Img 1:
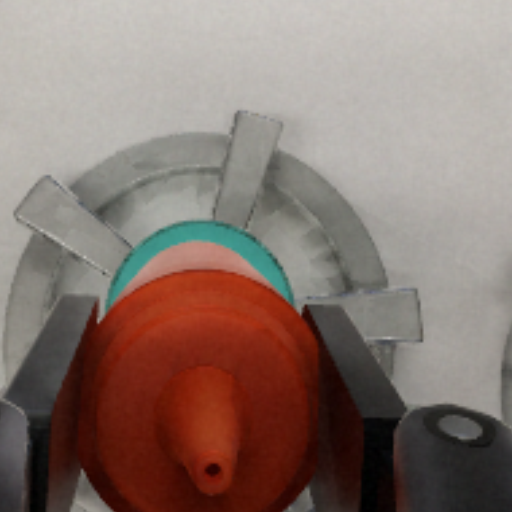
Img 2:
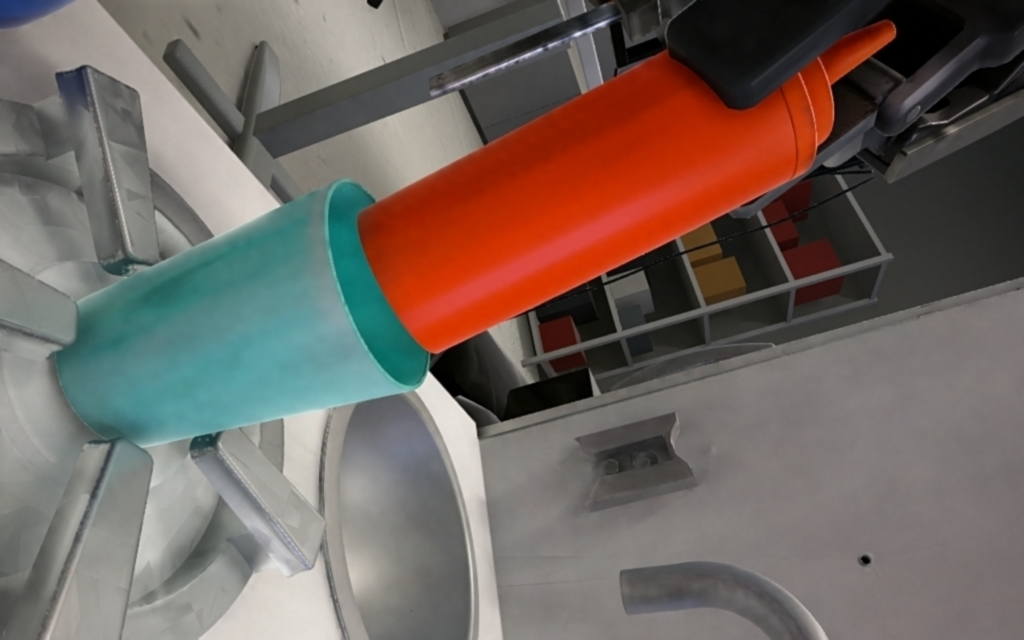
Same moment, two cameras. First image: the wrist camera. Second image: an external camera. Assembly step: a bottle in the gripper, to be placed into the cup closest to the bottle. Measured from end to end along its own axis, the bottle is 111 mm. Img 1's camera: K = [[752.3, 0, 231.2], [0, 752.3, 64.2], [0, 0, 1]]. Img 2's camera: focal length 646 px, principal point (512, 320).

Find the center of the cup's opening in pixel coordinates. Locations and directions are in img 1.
(200, 316)

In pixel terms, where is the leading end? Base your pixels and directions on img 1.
(197, 313)

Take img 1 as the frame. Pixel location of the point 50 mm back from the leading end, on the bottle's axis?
(199, 353)

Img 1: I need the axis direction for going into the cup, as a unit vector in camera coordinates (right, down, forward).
[-0.03, 0.34, 0.94]

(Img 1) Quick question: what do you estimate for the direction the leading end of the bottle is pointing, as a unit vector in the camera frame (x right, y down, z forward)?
[-0.05, 0.18, 0.98]

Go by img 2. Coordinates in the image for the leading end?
(400, 282)

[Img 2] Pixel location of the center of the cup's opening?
(384, 284)

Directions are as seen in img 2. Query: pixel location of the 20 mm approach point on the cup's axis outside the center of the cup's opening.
(469, 256)

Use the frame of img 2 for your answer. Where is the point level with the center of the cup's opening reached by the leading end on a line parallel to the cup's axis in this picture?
(386, 287)

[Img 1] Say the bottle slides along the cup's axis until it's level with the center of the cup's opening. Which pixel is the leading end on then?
(197, 314)

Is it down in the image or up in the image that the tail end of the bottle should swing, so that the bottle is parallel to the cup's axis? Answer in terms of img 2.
Down

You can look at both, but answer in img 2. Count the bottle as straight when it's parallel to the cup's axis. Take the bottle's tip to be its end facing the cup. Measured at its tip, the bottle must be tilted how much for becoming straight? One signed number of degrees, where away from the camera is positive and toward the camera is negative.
+4°

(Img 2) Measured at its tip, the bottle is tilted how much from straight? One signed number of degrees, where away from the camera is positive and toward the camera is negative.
-4°

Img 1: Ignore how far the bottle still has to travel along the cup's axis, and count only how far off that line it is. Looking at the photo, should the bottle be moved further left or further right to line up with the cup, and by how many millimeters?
Further right, 0.7 mm

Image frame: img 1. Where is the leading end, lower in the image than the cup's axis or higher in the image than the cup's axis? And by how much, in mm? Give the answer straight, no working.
Higher, 0.4 mm
